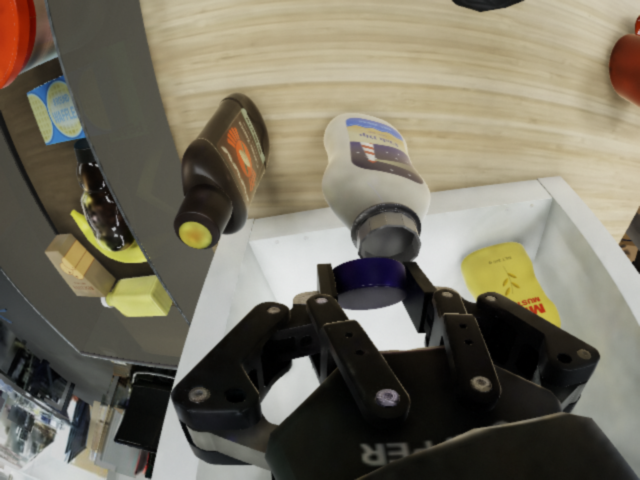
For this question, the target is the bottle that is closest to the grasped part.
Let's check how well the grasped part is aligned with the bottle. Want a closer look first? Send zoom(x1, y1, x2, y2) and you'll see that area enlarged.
zoom(290, 200, 450, 360)
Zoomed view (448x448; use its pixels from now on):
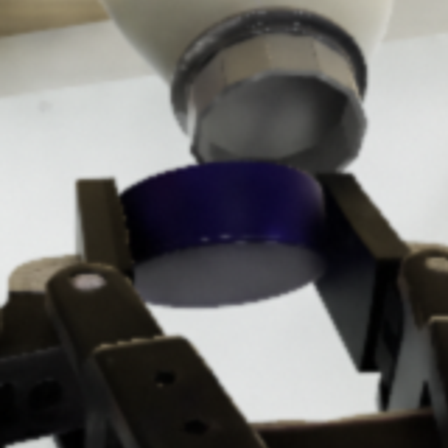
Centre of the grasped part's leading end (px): (215, 206)
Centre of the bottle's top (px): (279, 138)
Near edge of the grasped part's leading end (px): (202, 162)
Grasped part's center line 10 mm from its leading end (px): (220, 257)
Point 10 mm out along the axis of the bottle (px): (287, 176)
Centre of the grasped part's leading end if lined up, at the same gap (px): (287, 178)
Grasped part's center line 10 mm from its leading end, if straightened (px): (220, 247)
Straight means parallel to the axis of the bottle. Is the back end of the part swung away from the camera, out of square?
Yes
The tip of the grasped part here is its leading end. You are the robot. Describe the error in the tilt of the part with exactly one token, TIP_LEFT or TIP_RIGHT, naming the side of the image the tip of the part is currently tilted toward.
TIP_RIGHT
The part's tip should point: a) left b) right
a
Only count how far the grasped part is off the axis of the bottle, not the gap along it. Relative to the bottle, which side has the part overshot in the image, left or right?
Left
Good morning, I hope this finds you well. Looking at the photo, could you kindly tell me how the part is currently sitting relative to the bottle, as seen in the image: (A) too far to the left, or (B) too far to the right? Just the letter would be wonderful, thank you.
A
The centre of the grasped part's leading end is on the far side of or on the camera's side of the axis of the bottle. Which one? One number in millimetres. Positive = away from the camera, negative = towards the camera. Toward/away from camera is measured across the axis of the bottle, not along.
4.6
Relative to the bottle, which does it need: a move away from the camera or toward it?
toward
